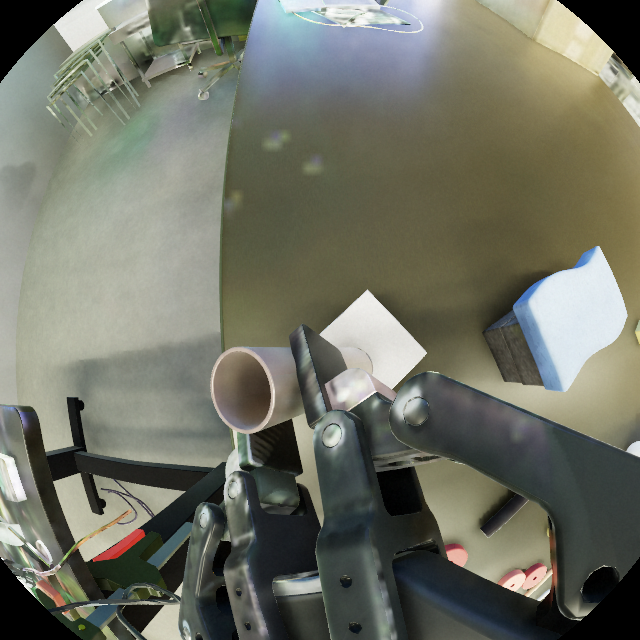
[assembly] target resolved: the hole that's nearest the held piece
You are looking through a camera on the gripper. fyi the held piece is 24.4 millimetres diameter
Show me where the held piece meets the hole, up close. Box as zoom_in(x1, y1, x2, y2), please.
zoom_in(190, 220, 480, 510)
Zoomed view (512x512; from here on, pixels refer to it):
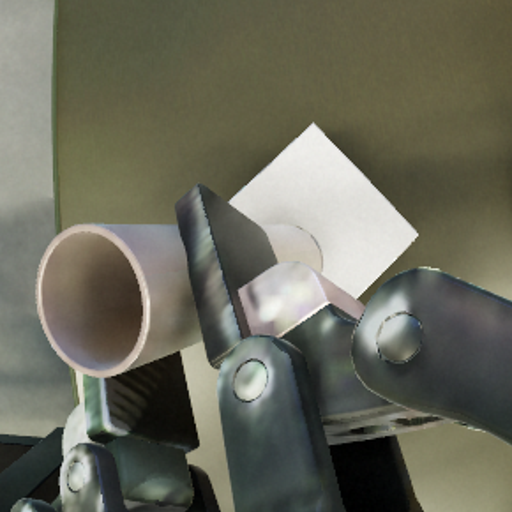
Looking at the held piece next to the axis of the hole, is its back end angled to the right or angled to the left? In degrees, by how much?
left, 24 degrees
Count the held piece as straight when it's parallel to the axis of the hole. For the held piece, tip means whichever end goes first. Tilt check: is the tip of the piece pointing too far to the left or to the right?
right
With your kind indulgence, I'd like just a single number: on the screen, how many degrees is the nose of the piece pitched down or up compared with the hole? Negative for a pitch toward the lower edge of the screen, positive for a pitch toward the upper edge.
+3°
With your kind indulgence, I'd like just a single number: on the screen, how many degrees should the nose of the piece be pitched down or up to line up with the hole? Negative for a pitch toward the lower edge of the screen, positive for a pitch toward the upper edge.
-3°
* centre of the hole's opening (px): [284, 262]
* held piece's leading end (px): [284, 263]
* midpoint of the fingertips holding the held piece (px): [171, 256]
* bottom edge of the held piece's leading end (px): [285, 301]
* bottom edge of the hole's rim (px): [284, 302]
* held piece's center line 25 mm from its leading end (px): [252, 270]
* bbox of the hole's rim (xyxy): [244, 223, 323, 302]
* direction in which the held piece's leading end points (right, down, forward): [0.44, 0.09, 0.89]
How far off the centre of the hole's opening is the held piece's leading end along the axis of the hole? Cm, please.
Hard to tell from nearly end-on: about 0 to 1.2 cm. A side view would settle it.
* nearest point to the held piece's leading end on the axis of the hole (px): [285, 263]
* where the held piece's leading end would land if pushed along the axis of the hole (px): [283, 263]
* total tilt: 24 degrees
